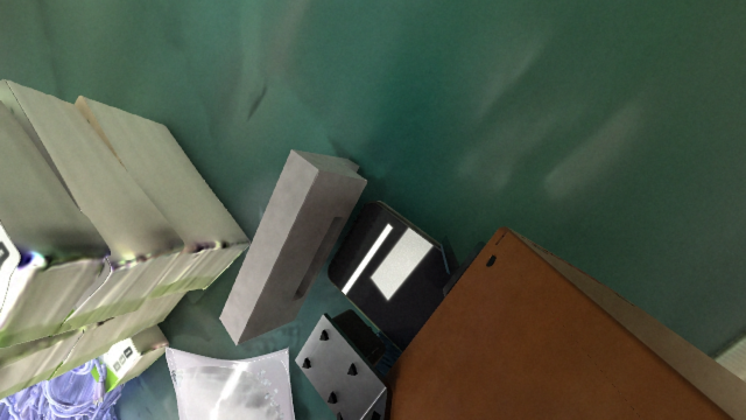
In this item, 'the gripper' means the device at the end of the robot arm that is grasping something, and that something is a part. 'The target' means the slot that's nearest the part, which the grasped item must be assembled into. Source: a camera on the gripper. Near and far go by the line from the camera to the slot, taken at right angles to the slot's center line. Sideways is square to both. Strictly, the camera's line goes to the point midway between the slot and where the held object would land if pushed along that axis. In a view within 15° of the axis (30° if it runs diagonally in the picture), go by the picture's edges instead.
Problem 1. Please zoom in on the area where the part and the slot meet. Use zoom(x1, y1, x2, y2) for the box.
zoom(220, 120, 450, 350)
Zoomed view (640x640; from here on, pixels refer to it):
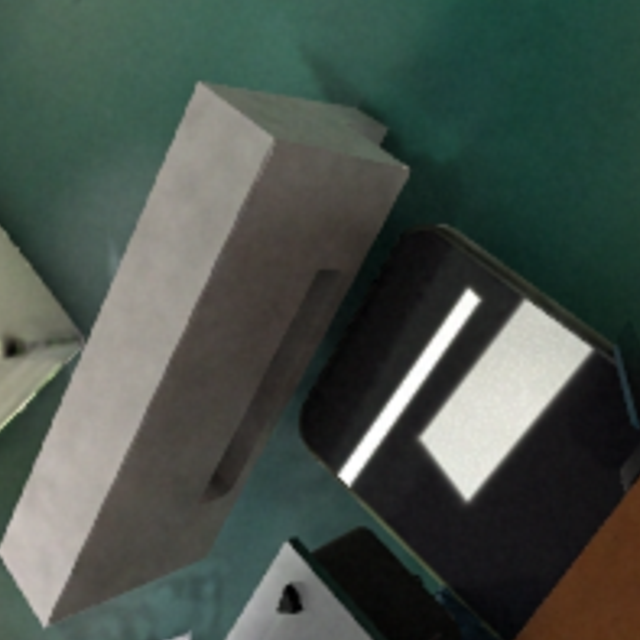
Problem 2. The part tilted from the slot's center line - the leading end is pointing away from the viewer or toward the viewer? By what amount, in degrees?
4 degrees toward
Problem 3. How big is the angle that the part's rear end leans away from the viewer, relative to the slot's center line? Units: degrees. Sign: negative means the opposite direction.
+4
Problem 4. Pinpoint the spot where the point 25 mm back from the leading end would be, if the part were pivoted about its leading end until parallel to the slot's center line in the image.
(416, 375)
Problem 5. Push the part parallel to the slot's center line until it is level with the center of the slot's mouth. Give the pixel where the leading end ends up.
(349, 317)
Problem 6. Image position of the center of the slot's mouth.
(270, 390)
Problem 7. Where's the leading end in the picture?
(356, 323)
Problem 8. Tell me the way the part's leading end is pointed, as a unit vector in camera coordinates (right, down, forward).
[-0.73, -0.56, 0.40]
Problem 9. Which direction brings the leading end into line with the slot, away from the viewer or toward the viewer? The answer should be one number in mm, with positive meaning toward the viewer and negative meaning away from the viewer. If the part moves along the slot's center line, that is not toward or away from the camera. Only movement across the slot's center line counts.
+4.7
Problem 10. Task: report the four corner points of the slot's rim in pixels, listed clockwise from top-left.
(318, 268), (347, 269), (229, 494), (197, 505)
